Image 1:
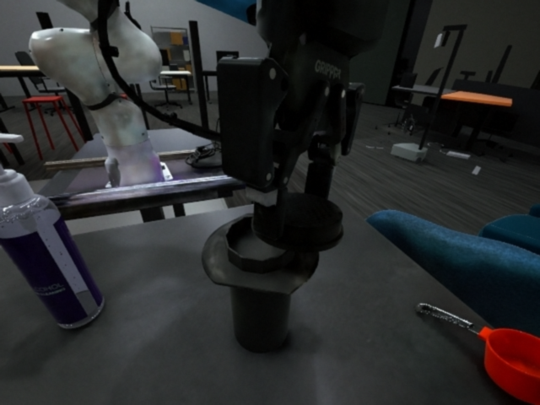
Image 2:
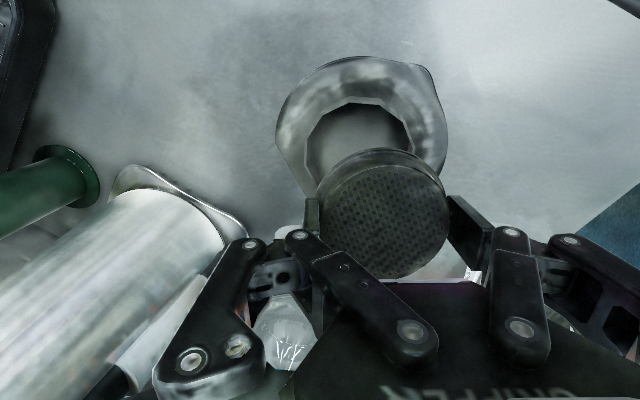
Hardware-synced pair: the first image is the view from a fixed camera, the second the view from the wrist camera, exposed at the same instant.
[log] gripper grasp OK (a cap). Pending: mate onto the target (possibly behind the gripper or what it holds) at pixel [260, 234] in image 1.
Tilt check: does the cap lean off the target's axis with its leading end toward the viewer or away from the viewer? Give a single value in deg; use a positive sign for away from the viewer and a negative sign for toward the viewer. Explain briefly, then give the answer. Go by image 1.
Leading end at (296, 226)
10 mm back along its center line: (297, 216)
If it were straight, that would be at (297, 216)
The difference has a component of 1.0 px away from the viewer
At about 0.7 px/mm, that's 1.0 / 0.7 = 1.4 mm
Its back end leans asin(1.4 / 10) = 8° that way, so its leading end points toward the viewer
=> -8
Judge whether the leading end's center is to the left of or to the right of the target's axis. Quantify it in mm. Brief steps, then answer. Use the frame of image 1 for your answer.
Leading end at (296, 226), target at (260, 234)
Gap along the axis ≈ 13.7 mm
Pushed straight on, it lands at (295, 239)
Its miss has a component of 34.7 px to the right
Scale that way ≈ 1.16 px/mm
Offset = 34.7 / 1.16 = 29.9 mm
=> 29.9 mm right
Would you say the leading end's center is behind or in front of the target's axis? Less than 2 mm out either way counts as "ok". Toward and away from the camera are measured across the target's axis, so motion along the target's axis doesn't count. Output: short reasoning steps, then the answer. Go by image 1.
Image 1: leading end at (296, 226), target at (260, 234)
Image 2: leading end at (377, 212), target at (357, 157)
Let g be the gap along the axis, d the offset away from image 1's camera, and s the offset to the right in image 1
s ≈ 29.9 mm
In image 1 it looks 6.0 mm out along the axis: 0.78 g + 0.62 d - 0.06 s = 6.0
In image 2 it looks 12.8 mm across the axis (right is positive): 0.83 d + 0.56 s = 12.8
Solving: g = 13.8 mm, d = -4.8 mm
=> In front
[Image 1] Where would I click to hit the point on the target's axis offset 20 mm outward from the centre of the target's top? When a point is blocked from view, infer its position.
(260, 215)
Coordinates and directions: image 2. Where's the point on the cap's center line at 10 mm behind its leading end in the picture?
(381, 220)
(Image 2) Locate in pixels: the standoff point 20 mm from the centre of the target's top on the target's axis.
(357, 169)
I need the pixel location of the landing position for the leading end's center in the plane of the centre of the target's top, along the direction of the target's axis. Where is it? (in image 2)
(376, 201)
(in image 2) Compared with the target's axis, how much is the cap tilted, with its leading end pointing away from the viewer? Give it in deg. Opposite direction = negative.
1
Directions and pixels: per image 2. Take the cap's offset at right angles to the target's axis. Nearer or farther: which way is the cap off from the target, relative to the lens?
Farther
